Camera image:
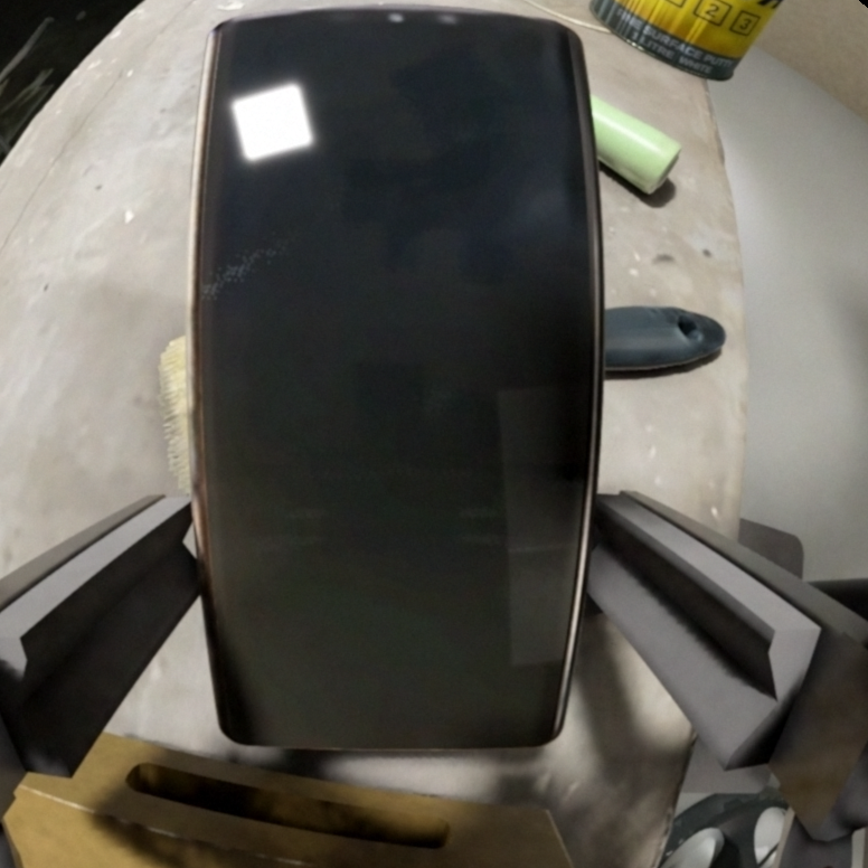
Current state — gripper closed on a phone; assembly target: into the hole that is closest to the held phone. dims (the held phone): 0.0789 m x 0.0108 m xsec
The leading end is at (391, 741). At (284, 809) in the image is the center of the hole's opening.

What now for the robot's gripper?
Swing the phone's back end 9 degrees right and 7 degrees away from the camera, pivoting on its leading end. Move the phone 22 mm left and 3 mm toward the camera. Then push it straight in.
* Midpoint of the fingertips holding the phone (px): (392, 517)
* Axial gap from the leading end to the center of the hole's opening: 22 mm
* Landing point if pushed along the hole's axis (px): (375, 817)
